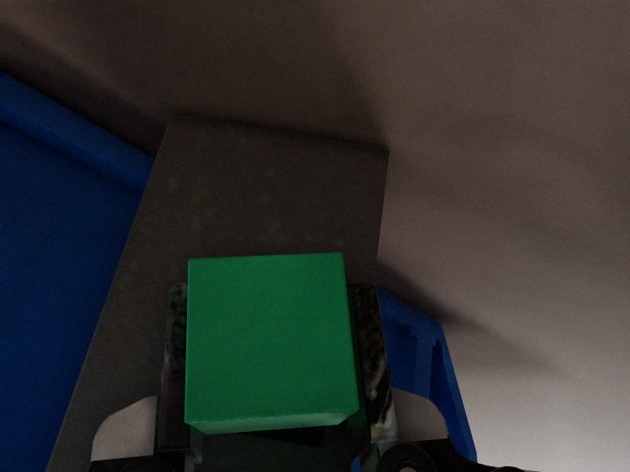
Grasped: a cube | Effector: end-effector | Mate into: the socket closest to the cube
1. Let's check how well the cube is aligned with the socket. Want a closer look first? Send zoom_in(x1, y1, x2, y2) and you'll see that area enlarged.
zoom_in(60, 212, 320, 472)
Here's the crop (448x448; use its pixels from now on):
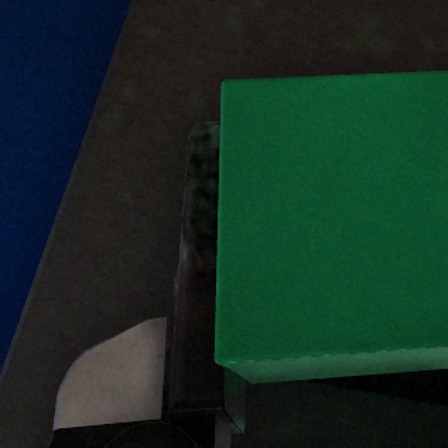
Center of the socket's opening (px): (361, 266)
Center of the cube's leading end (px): (362, 258)
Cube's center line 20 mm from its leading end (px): (361, 230)
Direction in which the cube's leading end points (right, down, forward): [-0.08, 0.42, 0.91]
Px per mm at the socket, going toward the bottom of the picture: 6.1
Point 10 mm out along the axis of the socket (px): (360, 253)
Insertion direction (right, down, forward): [-0.06, 0.42, 0.90]

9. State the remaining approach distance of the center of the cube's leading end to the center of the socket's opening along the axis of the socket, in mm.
Hard to tell from nearly end-on: roughly 4 to 20 mm. A side view would settle it.
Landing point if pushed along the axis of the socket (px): (362, 266)
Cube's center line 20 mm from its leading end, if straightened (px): (359, 229)
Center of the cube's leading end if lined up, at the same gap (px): (360, 258)

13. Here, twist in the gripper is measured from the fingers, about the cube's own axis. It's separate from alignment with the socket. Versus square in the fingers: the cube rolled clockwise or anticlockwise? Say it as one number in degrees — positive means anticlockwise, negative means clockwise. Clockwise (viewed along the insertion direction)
1.4

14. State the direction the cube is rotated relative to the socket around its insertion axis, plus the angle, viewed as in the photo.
counterclockwise, 13.6°

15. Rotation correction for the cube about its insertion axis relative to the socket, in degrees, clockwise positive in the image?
+13.6

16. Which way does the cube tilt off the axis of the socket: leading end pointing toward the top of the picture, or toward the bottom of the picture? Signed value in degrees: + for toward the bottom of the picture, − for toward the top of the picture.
-0.4

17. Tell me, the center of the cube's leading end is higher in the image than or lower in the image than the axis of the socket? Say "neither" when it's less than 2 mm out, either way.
neither
